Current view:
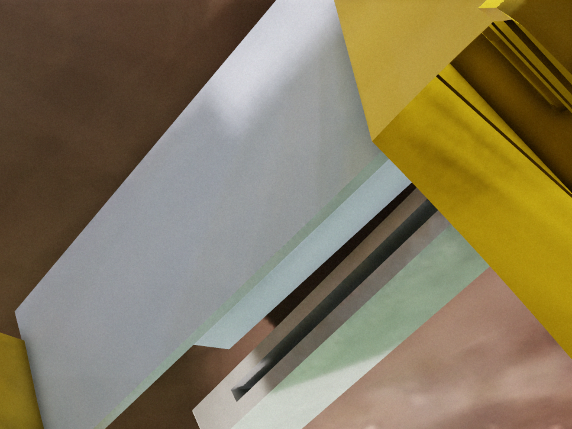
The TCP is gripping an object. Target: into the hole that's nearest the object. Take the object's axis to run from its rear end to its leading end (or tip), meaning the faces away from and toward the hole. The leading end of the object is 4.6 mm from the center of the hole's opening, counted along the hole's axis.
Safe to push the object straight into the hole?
No. Tilt the object's rear end 4 degrees toward the bottom of the picture, pivoting on its leading end. Shift the object 8 mm toward the bottom of the picture and 3 mm to the far side. Then guide it straight in.
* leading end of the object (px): (349, 233)
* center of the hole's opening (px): (345, 288)
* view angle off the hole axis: 37 degrees
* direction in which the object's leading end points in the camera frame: [0.66, 0.18, 0.73]
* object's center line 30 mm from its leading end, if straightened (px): (189, 205)
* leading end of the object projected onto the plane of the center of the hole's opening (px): (367, 236)
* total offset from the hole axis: 8 mm
